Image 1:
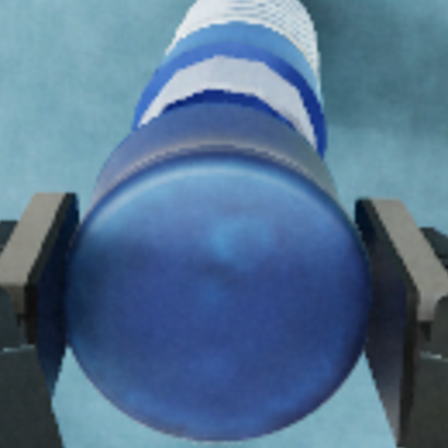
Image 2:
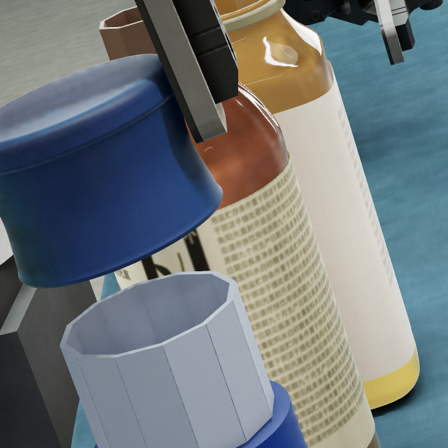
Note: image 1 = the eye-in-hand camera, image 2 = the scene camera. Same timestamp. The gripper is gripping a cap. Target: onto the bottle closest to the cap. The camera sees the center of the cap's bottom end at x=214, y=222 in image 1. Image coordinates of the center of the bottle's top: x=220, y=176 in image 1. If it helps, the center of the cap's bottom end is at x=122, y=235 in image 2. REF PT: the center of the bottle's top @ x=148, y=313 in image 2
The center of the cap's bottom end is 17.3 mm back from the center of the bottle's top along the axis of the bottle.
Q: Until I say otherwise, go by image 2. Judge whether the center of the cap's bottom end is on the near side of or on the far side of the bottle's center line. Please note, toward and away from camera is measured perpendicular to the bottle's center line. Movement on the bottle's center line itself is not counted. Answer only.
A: far side

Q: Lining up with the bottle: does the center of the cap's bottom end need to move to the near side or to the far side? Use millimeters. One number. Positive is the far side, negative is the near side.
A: -3

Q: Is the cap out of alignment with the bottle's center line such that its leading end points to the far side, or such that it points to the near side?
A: near side

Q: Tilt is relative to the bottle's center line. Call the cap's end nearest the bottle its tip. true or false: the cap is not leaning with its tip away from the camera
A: true

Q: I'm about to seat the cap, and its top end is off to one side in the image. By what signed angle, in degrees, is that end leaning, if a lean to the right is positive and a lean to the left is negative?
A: -4°
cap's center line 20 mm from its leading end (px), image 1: x=216, y=271
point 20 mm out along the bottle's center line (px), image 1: x=213, y=209
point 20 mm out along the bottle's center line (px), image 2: x=118, y=229
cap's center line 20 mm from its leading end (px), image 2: x=84, y=151
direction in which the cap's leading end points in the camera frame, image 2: [0.35, 0.89, 0.30]
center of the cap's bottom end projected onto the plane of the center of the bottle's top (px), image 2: x=147, y=307
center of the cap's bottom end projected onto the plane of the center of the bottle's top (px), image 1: x=220, y=192

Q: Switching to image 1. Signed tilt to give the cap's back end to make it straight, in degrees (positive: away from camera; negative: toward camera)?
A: -2°

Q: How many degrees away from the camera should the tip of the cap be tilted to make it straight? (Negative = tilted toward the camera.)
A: 2°
